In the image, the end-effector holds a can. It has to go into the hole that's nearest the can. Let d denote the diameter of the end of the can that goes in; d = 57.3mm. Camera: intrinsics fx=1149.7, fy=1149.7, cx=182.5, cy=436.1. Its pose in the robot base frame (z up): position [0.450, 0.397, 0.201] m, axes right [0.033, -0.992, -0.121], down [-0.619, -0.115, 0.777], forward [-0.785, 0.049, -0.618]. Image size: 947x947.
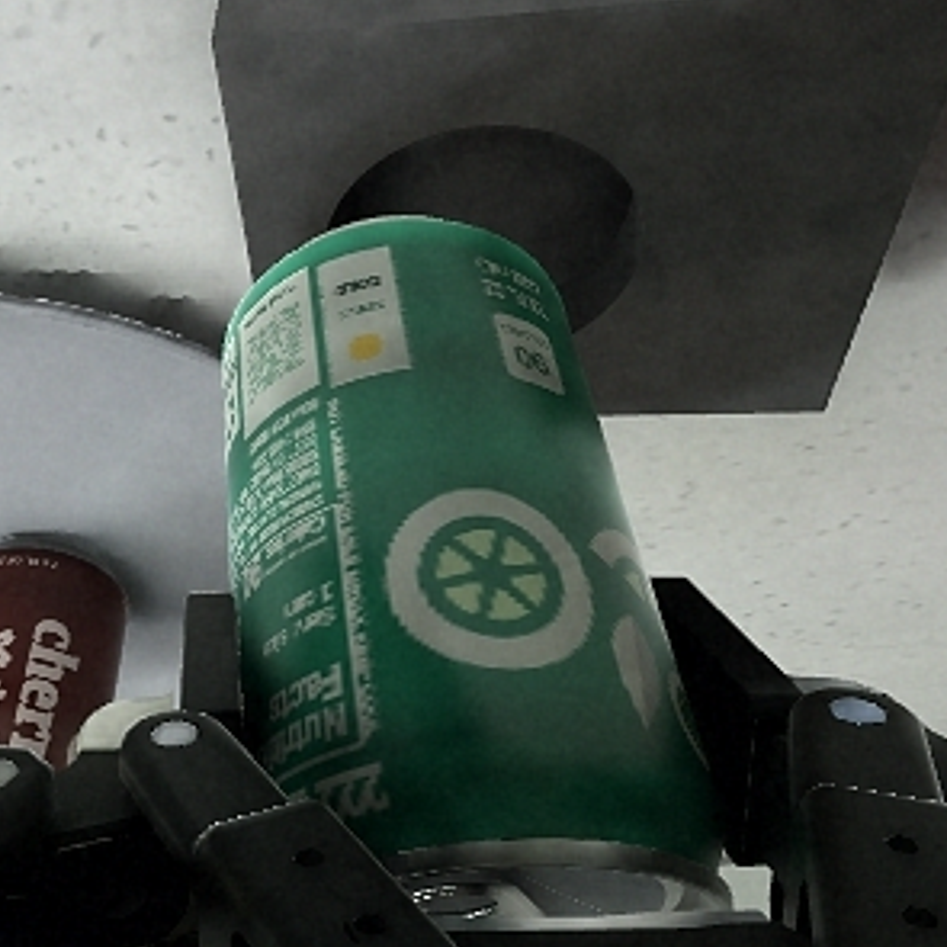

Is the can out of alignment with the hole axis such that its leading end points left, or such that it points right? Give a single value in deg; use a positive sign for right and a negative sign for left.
-7
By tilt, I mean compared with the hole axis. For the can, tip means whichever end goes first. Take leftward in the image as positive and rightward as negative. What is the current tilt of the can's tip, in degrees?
7°
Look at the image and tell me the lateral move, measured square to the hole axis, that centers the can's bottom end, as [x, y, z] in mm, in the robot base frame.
[-3.1, -17.9, 0.0]
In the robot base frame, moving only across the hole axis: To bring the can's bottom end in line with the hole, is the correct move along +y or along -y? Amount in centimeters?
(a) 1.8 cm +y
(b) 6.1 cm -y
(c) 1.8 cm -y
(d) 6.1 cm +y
c
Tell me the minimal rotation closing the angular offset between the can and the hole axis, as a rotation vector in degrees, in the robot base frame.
[-7, -2, 0]
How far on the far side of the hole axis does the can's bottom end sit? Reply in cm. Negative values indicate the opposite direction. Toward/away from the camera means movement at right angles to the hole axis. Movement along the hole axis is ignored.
-0.7
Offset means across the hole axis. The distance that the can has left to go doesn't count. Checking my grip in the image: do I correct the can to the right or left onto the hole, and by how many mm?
Right, 17 mm
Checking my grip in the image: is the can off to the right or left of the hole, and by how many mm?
Left, 17 mm
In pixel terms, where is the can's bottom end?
(385, 318)
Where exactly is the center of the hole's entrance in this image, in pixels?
(478, 254)
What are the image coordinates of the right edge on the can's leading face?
(523, 300)
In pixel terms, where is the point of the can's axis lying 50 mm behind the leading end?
(424, 555)
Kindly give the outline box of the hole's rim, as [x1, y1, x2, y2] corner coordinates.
[324, 126, 643, 359]
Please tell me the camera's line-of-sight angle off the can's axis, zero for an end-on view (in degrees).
45 degrees
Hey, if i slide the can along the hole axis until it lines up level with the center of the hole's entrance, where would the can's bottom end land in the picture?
(386, 232)
